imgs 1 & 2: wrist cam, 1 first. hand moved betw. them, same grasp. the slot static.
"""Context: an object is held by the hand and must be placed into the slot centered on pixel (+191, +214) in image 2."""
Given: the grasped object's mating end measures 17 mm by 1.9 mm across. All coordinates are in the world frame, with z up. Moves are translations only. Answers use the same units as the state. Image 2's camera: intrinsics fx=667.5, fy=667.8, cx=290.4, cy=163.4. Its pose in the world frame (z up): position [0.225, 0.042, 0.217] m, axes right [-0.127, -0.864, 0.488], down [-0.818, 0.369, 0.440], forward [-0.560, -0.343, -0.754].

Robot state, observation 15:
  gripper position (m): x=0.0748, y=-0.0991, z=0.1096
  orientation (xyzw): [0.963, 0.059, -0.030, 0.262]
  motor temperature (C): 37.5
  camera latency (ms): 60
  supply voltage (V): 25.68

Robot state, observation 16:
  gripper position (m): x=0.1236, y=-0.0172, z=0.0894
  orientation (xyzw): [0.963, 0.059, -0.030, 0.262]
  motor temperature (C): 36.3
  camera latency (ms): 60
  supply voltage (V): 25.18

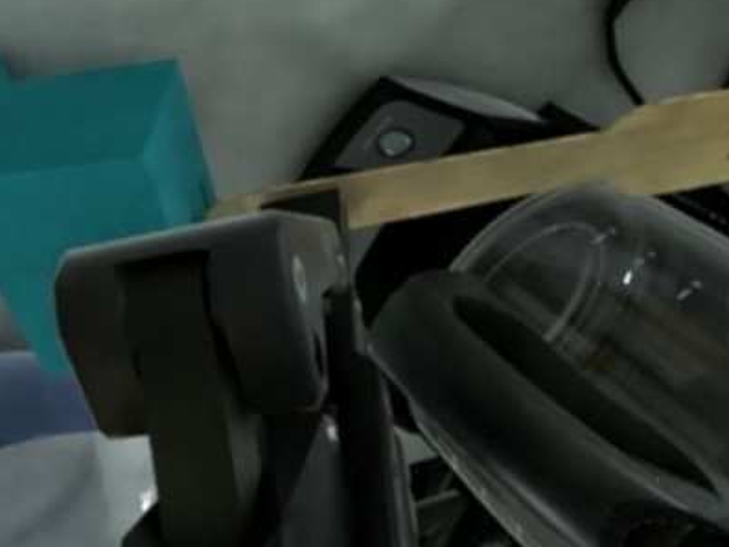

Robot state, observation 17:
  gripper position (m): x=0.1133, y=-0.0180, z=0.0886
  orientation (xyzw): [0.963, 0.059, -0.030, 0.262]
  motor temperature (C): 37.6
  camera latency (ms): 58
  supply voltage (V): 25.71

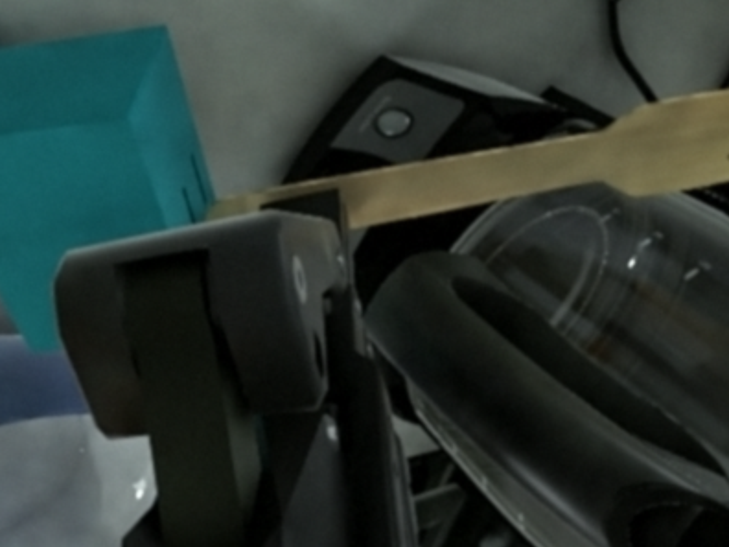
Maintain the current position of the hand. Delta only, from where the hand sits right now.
x=0.0000, y=0.0000, z=0.0000
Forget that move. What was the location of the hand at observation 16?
x=0.1236, y=-0.0172, z=0.0894
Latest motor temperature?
37.6 C
